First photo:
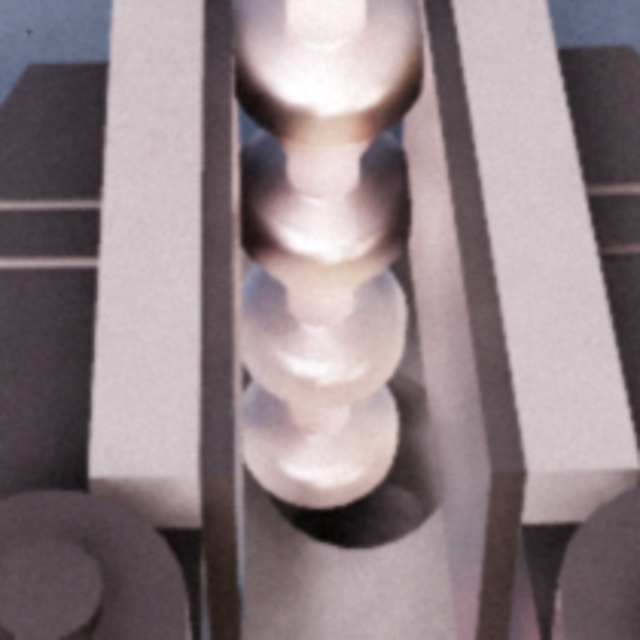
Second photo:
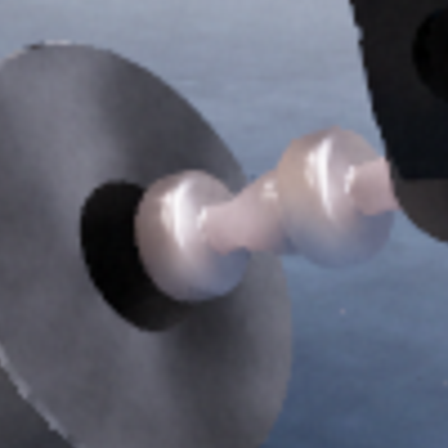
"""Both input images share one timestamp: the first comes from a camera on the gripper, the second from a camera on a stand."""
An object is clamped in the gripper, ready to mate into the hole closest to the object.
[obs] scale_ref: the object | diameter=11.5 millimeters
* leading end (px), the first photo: [317, 440]
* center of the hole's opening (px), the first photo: [355, 452]
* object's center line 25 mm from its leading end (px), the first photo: [320, 268]
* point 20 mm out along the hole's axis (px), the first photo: [346, 362]
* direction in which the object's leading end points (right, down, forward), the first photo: [0.08, 0.59, 0.80]
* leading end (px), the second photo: [175, 241]
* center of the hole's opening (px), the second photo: [139, 256]
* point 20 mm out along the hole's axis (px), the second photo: [309, 172]
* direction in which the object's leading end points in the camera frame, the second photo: [-0.75, 0.18, 0.64]
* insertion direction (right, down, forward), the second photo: [-0.72, 0.33, 0.61]
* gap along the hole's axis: 0.2 cm
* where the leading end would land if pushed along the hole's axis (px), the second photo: [157, 250]
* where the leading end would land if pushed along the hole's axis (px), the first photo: [319, 449]
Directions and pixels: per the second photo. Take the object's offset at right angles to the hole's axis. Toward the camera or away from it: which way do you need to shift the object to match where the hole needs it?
Toward
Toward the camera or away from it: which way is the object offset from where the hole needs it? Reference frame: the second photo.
Away
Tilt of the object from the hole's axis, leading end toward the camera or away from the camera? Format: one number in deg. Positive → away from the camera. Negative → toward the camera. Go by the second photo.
3
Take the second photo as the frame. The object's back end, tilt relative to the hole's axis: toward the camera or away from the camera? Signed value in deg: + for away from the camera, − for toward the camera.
-3
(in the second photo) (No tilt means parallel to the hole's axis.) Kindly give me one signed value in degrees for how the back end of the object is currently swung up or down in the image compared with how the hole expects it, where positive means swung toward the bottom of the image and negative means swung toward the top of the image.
+9°
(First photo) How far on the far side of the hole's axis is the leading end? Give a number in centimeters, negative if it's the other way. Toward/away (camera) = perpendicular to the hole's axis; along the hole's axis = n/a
0.0
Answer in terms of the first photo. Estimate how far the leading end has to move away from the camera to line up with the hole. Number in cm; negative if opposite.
0.0
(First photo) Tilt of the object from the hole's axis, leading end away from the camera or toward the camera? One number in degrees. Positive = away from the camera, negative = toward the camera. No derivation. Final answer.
-8
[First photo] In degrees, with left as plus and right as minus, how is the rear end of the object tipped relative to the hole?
-4°
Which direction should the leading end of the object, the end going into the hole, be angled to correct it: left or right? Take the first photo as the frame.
right
